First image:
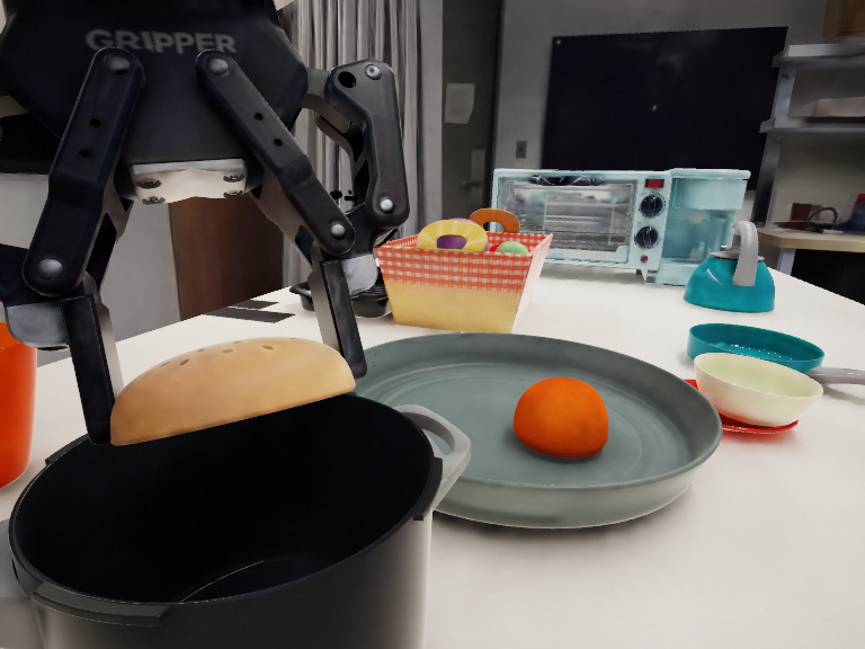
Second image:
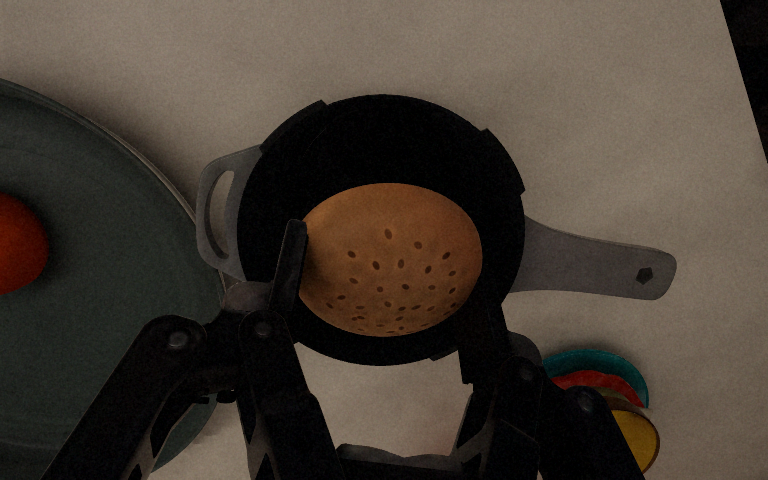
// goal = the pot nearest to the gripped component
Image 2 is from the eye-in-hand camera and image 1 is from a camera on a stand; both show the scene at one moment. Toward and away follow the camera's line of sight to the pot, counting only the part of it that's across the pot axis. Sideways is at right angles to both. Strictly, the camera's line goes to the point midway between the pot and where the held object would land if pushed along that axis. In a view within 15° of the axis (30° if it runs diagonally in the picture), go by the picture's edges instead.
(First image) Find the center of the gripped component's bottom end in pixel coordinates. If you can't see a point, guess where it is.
x=244, y=416
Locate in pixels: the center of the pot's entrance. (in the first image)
x=248, y=460
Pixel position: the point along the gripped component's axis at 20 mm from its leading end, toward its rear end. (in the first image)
x=231, y=349
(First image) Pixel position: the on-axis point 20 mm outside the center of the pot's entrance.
x=244, y=399
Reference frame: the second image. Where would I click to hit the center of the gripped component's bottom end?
x=385, y=256
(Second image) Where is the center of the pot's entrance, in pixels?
x=382, y=245
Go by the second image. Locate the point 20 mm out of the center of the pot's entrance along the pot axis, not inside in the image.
x=384, y=264
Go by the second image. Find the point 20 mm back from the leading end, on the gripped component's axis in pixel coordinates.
x=384, y=300
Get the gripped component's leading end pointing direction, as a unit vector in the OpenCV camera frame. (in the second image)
[0.01, -0.68, 0.73]
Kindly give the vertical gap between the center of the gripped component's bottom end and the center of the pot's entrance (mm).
15 mm
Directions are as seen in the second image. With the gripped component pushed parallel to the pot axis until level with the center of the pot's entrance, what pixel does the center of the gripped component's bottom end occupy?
x=384, y=242
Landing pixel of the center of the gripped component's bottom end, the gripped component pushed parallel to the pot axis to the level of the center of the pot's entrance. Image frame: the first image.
x=247, y=462
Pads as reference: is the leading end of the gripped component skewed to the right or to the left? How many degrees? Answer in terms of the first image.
left, 2°
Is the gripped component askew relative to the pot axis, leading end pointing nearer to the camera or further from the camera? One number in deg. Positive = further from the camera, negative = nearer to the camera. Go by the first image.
-23
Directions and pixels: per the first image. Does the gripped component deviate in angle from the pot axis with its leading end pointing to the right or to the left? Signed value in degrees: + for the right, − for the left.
7
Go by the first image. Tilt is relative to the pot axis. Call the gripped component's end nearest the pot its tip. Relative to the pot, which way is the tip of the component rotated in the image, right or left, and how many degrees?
Right, 7 degrees
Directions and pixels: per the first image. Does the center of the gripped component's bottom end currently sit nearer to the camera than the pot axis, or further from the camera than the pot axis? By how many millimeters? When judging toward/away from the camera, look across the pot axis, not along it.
nearer, 1 mm
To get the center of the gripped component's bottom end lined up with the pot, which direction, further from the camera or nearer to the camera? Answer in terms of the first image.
further
